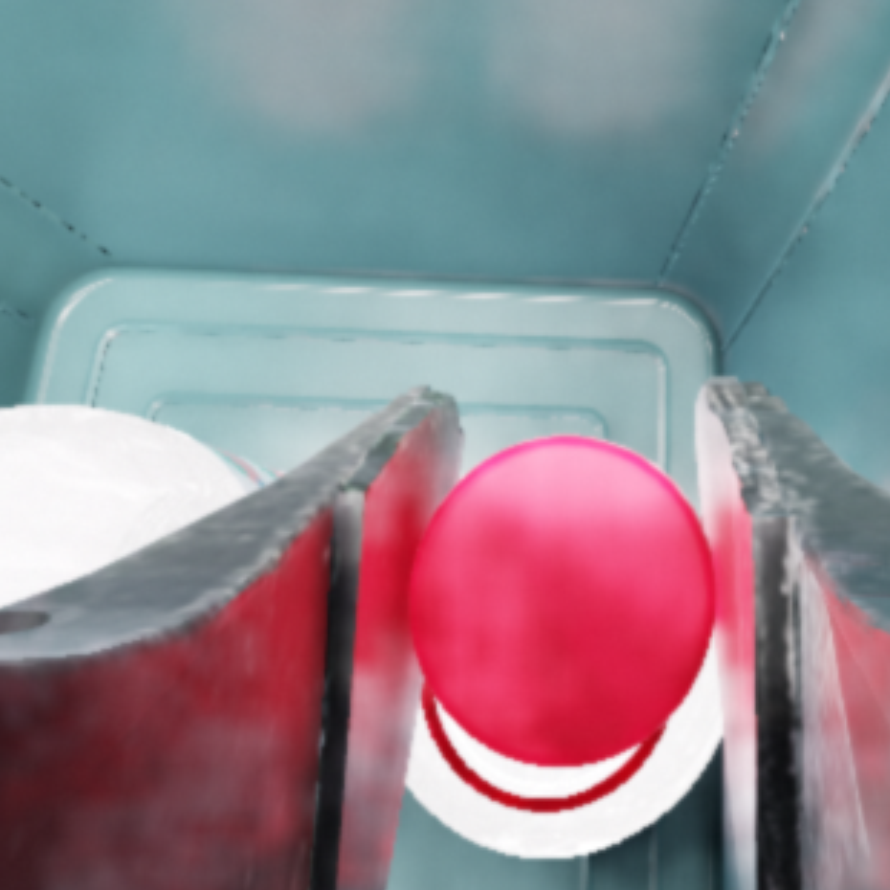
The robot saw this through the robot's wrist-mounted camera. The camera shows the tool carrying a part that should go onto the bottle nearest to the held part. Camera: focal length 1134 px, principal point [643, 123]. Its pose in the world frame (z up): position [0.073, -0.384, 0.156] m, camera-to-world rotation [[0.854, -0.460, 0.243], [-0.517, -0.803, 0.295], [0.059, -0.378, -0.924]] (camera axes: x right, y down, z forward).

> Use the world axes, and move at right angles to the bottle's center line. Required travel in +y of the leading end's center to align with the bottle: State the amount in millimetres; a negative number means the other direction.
-6
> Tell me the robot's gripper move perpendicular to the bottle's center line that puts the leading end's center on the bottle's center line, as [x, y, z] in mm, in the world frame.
[-6.6, -6.1, 0.0]
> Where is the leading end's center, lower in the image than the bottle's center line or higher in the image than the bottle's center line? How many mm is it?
higher, 9 mm
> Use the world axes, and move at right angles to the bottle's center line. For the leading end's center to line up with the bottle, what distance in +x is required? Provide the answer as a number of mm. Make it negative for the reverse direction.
-7
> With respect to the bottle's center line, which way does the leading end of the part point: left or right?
right
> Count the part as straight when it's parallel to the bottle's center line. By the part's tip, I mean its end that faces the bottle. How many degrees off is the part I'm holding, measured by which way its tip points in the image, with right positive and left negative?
5°
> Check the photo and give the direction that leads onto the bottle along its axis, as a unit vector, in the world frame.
[0.00, 0.00, -1.00]
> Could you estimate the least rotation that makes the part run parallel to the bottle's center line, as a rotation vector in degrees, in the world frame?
[-1, 6, 0]
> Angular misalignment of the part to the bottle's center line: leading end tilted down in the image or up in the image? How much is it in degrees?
up, 4°
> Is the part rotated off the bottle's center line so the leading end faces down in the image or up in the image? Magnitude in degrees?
up, 4°
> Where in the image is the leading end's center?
[572, 585]
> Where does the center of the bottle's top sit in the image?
[547, 670]
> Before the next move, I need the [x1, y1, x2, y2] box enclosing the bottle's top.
[435, 550, 659, 799]
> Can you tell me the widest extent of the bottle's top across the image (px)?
251 px
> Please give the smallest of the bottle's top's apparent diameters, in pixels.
224 px
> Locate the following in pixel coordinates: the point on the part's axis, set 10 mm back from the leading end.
[563, 593]
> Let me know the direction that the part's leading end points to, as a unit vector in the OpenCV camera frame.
[0.03, 0.31, 0.95]
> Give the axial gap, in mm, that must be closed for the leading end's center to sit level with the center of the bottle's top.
Unclear from nearly end-on: roughly 0 to 13 mm. A side view would settle it.
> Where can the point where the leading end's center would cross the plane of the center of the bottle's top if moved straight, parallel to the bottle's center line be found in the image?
[572, 585]
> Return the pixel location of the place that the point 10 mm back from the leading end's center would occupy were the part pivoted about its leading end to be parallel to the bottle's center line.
[572, 585]
